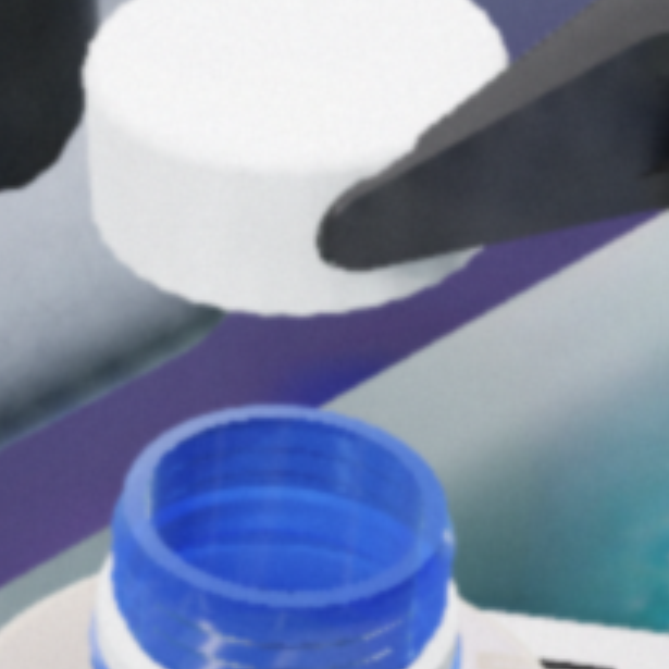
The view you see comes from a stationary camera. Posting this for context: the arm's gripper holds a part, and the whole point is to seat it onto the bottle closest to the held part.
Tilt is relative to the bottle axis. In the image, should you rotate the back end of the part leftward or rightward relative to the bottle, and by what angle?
Rightward, 4°
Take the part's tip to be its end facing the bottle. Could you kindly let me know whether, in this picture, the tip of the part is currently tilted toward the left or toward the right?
The tip is tilted toward the right.
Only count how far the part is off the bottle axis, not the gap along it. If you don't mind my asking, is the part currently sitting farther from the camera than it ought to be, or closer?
farther
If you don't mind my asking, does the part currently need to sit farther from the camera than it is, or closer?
closer
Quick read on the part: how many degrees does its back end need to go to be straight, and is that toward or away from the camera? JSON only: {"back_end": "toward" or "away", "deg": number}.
{"back_end": "away", "deg": 2}
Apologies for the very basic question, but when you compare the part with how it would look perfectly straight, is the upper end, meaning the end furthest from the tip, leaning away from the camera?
No
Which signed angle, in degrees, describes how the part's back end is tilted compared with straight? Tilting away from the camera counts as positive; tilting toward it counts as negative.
-2°
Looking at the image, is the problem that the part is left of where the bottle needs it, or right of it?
It's left of it.
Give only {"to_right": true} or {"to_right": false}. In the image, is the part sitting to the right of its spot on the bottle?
{"to_right": false}
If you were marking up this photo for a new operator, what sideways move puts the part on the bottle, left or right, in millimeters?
Right, 1 mm
